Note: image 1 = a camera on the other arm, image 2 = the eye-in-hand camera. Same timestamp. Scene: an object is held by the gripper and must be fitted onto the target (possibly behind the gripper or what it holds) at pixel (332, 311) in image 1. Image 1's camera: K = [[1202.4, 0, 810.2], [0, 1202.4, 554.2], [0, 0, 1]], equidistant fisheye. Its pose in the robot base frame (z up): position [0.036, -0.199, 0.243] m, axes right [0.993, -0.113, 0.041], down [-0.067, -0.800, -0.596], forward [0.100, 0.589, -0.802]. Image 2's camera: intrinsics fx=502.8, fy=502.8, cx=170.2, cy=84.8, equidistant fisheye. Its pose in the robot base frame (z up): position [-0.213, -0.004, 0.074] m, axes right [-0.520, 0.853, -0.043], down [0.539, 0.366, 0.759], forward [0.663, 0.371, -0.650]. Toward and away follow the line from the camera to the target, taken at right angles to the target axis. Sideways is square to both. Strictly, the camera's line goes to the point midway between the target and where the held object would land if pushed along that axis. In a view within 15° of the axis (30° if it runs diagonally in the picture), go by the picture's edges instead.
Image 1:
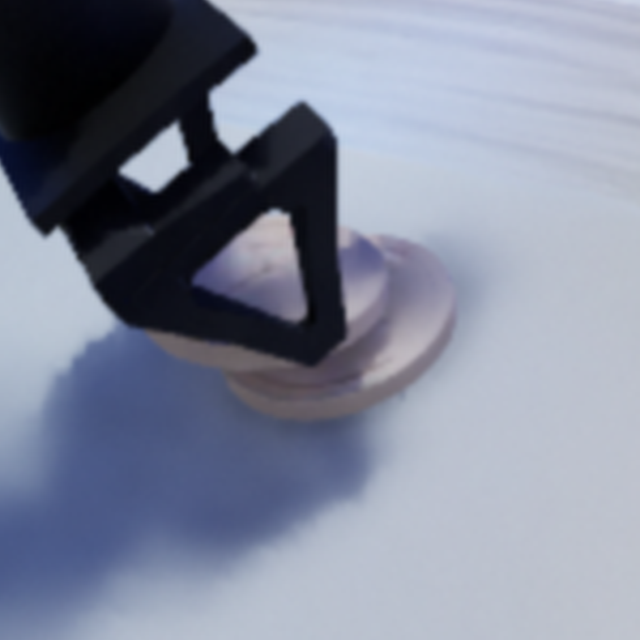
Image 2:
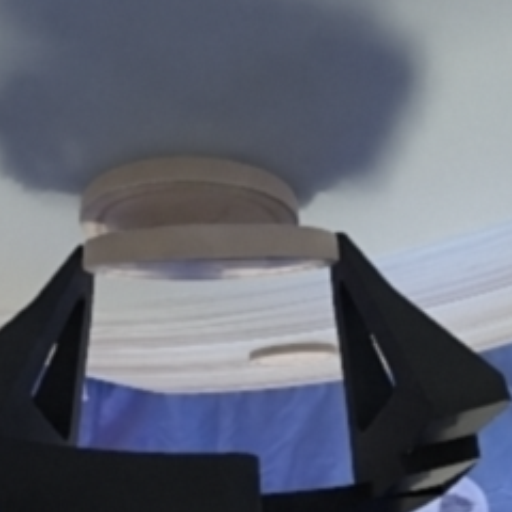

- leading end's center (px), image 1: (263, 298)
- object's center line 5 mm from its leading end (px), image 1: (263, 284)
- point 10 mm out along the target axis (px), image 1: (324, 287)
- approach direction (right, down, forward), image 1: [-0.04, 0.60, 0.80]
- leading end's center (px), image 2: (210, 245)
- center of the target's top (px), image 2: (188, 234)
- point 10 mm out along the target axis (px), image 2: (188, 260)
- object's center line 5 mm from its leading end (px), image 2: (210, 260)
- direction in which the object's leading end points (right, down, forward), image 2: [0.00, -0.90, 0.44]
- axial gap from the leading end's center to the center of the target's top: 11.7 mm
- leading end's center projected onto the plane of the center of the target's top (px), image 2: (210, 212)
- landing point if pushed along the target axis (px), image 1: (273, 326)
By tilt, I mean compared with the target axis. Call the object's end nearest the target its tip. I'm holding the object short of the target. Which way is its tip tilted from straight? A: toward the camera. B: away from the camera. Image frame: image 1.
A
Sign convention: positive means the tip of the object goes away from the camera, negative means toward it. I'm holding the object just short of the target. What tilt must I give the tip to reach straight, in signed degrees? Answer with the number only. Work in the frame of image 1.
5
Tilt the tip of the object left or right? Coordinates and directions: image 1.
Right
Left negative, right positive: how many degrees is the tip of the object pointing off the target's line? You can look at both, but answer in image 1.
-14°
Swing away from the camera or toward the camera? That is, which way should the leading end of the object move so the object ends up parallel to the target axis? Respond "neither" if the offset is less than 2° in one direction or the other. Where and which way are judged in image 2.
away
